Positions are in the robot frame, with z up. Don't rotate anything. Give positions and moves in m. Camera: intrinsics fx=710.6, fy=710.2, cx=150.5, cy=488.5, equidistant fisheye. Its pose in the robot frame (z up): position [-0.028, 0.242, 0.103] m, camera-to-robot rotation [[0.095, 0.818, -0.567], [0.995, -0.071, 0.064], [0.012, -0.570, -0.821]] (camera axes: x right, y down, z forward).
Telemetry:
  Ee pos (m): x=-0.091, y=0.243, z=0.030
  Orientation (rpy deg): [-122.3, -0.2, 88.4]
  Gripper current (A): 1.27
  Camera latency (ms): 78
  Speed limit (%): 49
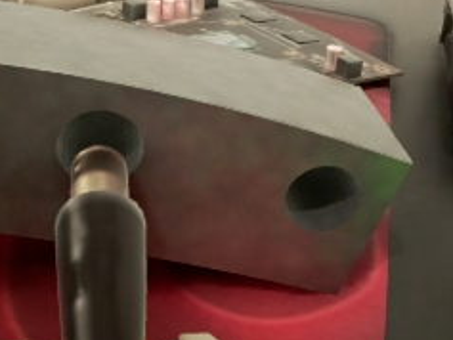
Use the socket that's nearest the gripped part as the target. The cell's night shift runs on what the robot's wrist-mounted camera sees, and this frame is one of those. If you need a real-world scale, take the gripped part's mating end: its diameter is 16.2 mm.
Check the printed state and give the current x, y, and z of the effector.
x=-0.091, y=0.243, z=0.030

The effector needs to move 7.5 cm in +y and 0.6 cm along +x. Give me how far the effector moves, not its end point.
x=0.006, y=0.075, z=0.000
